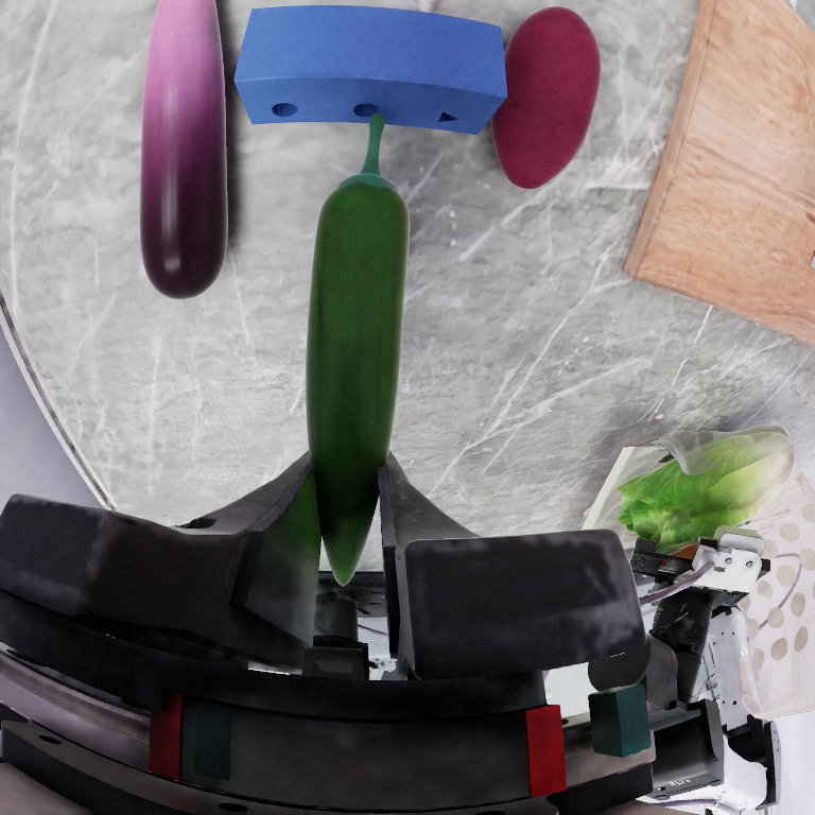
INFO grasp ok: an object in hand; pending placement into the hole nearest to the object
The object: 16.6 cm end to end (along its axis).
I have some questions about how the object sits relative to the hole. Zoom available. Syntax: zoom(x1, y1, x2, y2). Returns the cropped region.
zoom(320, 70, 440, 190)
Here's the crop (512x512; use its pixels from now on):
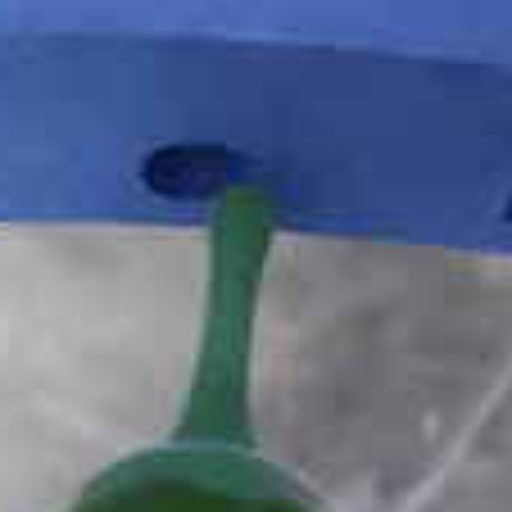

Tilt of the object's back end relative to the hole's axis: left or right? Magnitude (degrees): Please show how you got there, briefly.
Leading end at x=245, y=197
20 mm back along its center line: x=219, y=423
If it were straight, that would be at x=234, y=423
The difference has a component of 15.1 px left
At about 13.96 px/mm, that's 15.1 / 13.96 = 1.1 mm
Its back end leans asin(1.1 / 20) = 3° that way, so its leading end points right
Answer: left, 3 degrees
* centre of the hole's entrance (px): x=196, y=172
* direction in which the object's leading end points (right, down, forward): [0.08, -0.98, -0.18]
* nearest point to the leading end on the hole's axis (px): x=194, y=193
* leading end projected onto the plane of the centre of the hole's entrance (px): x=247, y=177
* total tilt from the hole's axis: 3 degrees
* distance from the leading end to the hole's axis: 3.8 mm
